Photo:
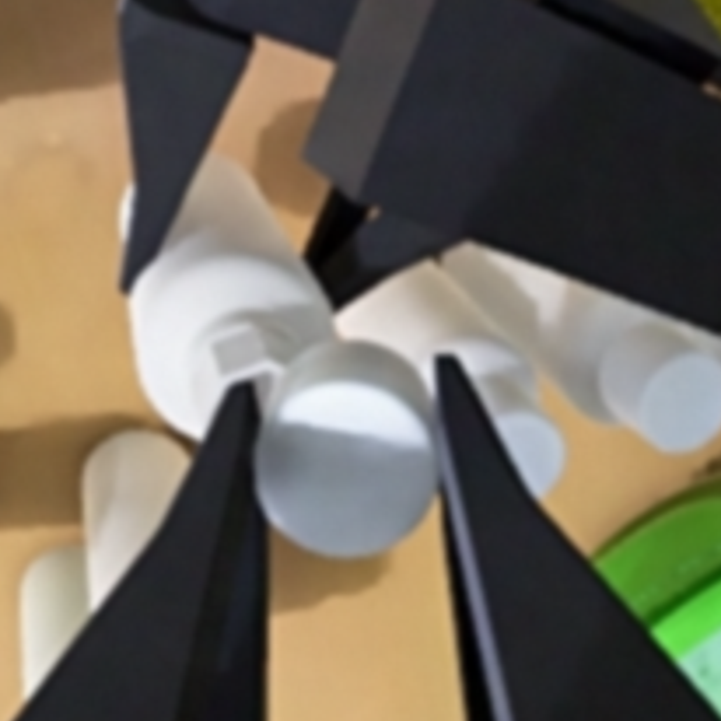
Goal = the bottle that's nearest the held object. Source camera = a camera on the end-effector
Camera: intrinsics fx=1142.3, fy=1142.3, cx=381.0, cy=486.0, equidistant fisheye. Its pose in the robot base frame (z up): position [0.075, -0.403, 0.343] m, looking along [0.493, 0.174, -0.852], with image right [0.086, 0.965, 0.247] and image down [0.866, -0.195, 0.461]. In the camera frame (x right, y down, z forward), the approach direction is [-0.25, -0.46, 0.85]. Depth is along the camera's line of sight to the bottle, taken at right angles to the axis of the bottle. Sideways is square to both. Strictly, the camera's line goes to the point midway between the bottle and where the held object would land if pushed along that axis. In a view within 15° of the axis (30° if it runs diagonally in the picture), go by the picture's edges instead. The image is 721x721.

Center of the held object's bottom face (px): (351, 419)
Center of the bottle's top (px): (264, 420)
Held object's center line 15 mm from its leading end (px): (348, 454)
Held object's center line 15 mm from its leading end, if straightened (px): (375, 464)
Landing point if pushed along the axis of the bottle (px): (337, 395)
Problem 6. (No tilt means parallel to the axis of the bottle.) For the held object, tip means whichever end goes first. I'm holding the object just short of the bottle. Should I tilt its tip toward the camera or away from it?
Toward the camera.
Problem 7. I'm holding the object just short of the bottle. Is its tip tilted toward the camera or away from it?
Away from the camera.
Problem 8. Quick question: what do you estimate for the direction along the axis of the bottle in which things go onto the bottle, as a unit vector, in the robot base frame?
[0.00, 0.00, -1.00]
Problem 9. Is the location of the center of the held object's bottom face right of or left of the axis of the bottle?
Right
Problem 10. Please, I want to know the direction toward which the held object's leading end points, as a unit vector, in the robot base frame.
[0.14, 0.23, -0.96]
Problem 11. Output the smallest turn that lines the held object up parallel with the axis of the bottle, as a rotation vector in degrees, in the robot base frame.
[-14, 8, 0]
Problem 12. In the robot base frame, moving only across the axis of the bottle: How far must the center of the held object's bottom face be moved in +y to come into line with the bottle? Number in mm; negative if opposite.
-12
